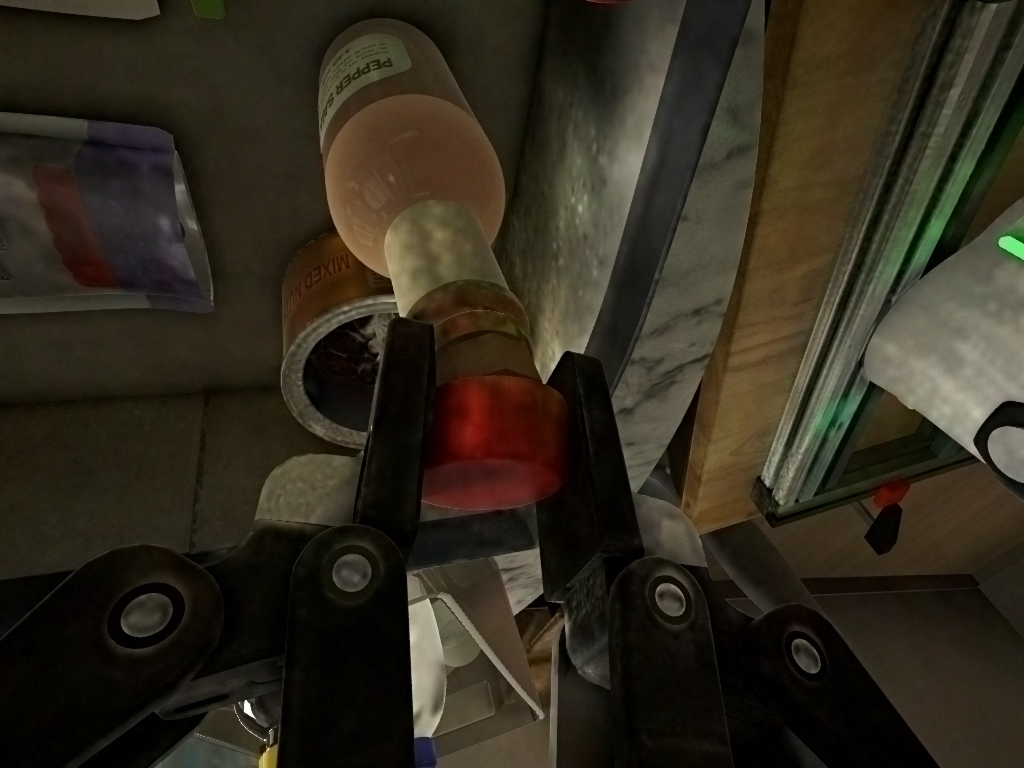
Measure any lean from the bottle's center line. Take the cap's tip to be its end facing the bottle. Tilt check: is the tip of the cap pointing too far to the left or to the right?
right
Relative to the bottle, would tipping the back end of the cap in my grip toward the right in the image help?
Yes
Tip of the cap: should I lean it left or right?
Left.
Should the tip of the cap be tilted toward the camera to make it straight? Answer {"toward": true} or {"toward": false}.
{"toward": false}
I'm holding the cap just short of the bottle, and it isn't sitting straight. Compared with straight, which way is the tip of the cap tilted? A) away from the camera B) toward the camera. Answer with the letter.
B
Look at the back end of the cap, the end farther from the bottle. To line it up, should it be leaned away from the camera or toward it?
Toward it
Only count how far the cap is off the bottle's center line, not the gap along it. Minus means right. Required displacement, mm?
-1 mm
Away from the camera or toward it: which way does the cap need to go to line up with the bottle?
away
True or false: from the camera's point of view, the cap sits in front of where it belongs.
True
